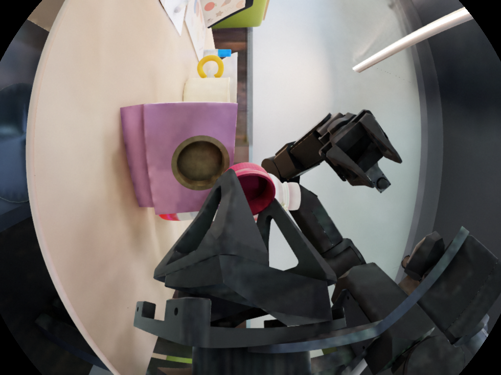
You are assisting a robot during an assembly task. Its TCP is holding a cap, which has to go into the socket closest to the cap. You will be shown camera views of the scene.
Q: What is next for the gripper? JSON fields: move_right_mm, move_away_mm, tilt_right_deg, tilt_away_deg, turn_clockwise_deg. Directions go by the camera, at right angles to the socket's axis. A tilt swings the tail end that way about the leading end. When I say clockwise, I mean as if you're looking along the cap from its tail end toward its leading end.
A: {"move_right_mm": -25.4, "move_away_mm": -19.2, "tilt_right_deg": 9, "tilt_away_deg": -5, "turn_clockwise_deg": 0}
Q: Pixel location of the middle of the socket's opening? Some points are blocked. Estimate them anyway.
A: (200, 164)
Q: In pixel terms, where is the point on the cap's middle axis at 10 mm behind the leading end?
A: (246, 190)
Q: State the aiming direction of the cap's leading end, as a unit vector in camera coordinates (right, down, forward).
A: [-0.21, -0.60, 0.78]
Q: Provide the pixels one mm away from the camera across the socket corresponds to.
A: 1.1
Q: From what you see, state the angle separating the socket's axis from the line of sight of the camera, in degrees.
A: 22
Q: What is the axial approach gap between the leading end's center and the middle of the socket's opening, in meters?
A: 0.0276
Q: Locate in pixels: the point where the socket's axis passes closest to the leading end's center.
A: (204, 177)
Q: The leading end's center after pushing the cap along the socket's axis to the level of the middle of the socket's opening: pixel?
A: (234, 169)
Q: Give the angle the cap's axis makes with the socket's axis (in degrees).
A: 10
